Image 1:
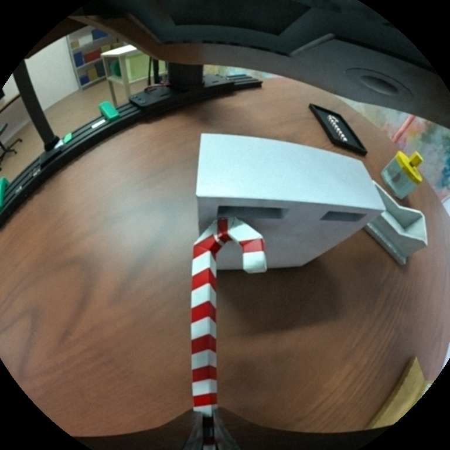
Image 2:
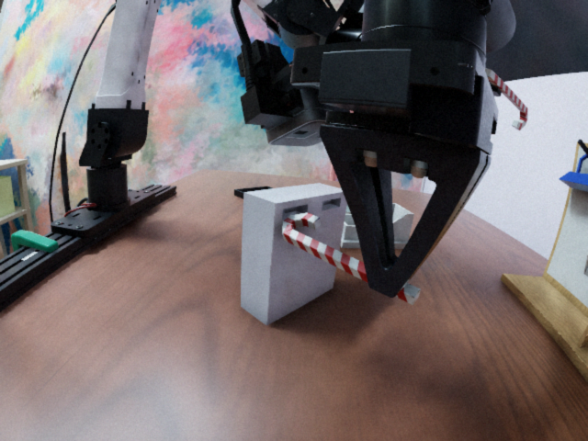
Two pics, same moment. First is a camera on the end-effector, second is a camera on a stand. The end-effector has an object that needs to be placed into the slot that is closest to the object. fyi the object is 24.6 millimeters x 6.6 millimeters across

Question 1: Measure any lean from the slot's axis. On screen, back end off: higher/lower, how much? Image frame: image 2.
Lower, 3°
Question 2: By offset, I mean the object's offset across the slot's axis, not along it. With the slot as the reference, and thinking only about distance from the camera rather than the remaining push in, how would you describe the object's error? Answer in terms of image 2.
Closer to the camera than the target
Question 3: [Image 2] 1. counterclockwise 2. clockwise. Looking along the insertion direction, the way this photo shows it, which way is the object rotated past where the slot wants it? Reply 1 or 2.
1
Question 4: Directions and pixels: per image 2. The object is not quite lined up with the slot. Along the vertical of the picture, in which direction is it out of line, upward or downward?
Downward
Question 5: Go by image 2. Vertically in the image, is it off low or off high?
Low
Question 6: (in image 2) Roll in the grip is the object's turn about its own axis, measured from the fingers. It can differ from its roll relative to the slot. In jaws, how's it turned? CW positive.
-25°
